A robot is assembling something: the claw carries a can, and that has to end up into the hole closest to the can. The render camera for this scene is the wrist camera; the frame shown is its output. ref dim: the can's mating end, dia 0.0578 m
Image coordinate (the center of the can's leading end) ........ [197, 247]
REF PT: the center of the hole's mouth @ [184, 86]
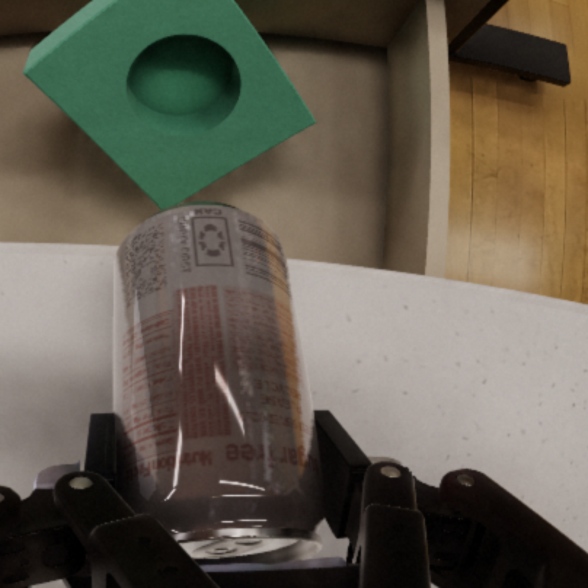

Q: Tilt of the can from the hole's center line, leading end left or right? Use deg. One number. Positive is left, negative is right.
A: -4

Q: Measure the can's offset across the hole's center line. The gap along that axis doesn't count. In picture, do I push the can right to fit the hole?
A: Yes

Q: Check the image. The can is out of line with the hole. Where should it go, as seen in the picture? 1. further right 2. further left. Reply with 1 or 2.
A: 1

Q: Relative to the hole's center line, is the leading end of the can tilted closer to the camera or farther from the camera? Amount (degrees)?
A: Closer, 10 deg

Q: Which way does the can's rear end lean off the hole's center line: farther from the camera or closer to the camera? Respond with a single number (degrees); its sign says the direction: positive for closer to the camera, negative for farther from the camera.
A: -10

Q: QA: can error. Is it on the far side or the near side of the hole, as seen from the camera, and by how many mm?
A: Far side, 2.9 mm

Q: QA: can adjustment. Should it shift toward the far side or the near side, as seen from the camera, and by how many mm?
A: Near side, 2.9 mm
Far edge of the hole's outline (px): [195, 134]
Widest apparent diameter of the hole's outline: 115 px
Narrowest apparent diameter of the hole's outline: 101 px
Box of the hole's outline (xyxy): [126, 34, 240, 135]
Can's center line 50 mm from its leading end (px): [210, 375]
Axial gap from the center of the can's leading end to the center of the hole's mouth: 129.2 mm
